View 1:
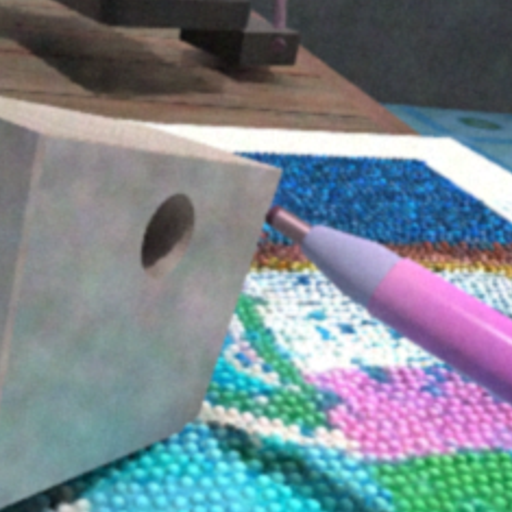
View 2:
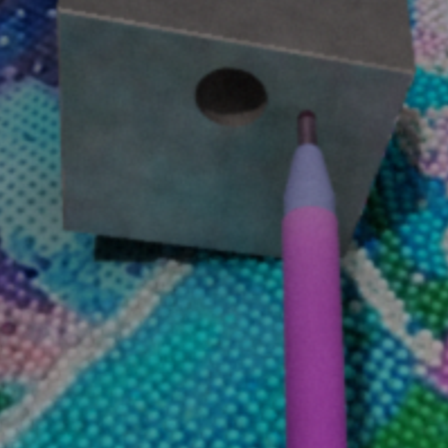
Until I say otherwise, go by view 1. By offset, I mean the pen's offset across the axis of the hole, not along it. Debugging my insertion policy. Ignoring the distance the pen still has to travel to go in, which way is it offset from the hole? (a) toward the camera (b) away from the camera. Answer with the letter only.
b
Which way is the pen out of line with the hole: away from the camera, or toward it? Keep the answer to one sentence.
It is out of line away from the camera.
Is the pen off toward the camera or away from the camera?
away from the camera
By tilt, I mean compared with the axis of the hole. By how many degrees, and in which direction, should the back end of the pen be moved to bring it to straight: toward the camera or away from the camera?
4°, toward the camera
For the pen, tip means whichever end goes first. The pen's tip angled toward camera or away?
toward
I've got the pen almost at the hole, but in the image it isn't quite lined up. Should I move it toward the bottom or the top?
bottom
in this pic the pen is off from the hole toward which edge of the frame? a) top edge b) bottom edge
a
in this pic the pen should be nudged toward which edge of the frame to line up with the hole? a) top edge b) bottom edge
b
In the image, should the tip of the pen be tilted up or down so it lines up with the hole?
down
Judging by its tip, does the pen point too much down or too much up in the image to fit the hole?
up
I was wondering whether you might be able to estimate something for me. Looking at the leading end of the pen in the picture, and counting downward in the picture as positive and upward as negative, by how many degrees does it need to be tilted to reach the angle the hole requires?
+10°
